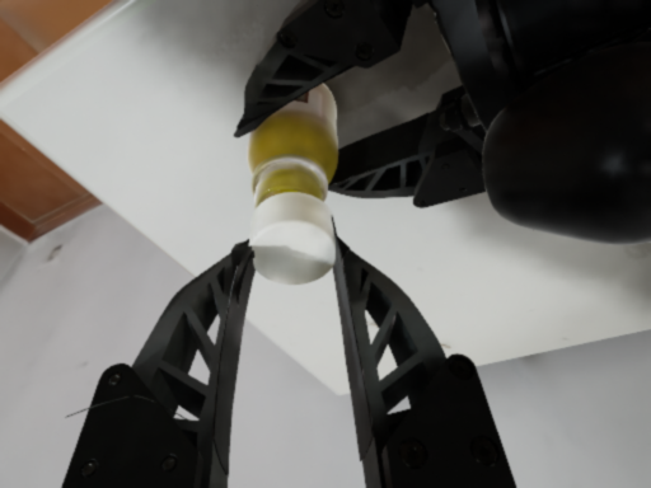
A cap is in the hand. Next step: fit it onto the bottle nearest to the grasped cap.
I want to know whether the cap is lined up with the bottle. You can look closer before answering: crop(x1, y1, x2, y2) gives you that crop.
crop(210, 140, 340, 270)
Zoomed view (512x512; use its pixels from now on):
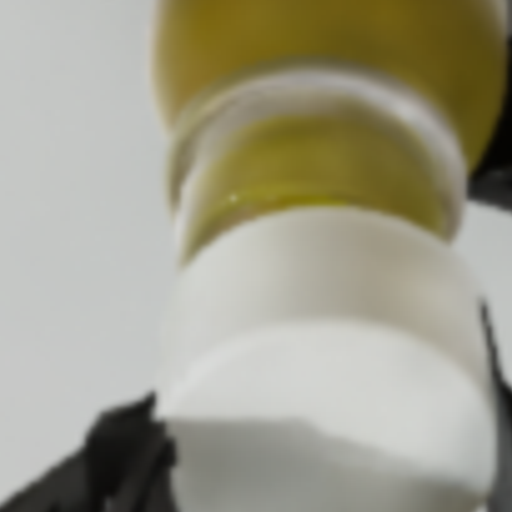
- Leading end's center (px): (330, 339)
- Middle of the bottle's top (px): (313, 291)
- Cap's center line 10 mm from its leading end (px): (330, 410)
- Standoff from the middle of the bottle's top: 9.7 mm
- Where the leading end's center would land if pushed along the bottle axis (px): (335, 270)
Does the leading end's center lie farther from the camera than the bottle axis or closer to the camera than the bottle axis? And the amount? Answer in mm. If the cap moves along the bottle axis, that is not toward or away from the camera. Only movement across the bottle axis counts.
3.0 mm closer
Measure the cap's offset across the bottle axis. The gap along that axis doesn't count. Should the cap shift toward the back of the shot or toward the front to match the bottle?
Toward the back
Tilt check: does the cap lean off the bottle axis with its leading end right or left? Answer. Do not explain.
Left
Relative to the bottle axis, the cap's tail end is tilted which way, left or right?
Right
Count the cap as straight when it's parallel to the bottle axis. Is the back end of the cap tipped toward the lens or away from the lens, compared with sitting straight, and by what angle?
Toward the lens, 5°
